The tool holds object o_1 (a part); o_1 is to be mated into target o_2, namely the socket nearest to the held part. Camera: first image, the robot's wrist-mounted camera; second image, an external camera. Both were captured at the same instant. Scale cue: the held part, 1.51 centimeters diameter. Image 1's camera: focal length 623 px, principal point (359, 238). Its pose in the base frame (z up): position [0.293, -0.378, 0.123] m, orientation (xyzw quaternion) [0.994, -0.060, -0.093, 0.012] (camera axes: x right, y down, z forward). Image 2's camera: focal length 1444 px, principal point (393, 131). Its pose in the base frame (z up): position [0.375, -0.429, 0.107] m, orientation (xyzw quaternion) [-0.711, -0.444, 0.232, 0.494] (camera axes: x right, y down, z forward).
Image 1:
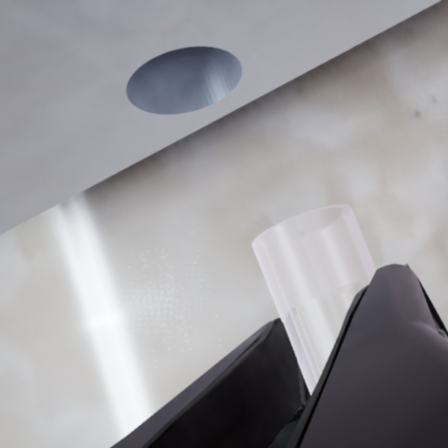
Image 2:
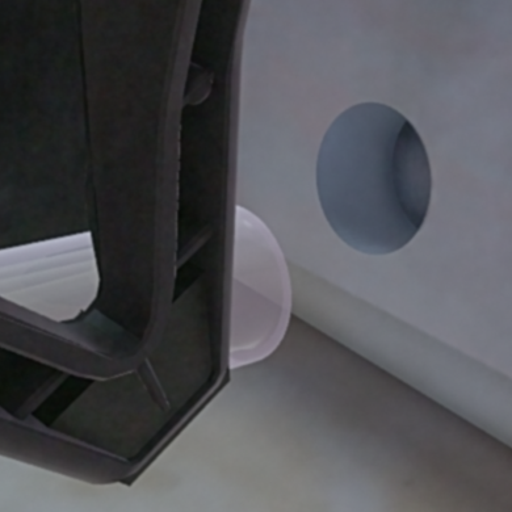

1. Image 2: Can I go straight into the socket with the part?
No. Swing the part's back end 4 deg toward the top of the picture, pivoting on its leading end. Shift the part 8.6 mm toward the top of the picture and 3.7 mm further from the camera. Then guide it straight in.
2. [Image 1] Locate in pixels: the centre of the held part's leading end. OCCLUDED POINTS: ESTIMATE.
(301, 226)
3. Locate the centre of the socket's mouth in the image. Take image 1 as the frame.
(186, 82)
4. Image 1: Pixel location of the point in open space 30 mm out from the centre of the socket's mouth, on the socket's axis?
(249, 272)
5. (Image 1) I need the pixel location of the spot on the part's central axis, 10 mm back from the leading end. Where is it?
(327, 291)
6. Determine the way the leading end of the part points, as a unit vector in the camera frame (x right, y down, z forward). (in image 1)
[-0.37, -0.91, 0.16]
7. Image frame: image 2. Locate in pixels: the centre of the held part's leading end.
(236, 282)
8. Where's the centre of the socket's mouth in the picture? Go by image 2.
(371, 178)
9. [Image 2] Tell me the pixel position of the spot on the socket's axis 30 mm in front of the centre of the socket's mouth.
(160, 200)
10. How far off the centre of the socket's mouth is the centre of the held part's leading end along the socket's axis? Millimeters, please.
25.3 mm
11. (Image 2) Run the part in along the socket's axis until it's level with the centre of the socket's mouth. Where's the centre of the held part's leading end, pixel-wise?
(407, 253)
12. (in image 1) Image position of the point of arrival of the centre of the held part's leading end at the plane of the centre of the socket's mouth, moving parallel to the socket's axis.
(247, 76)
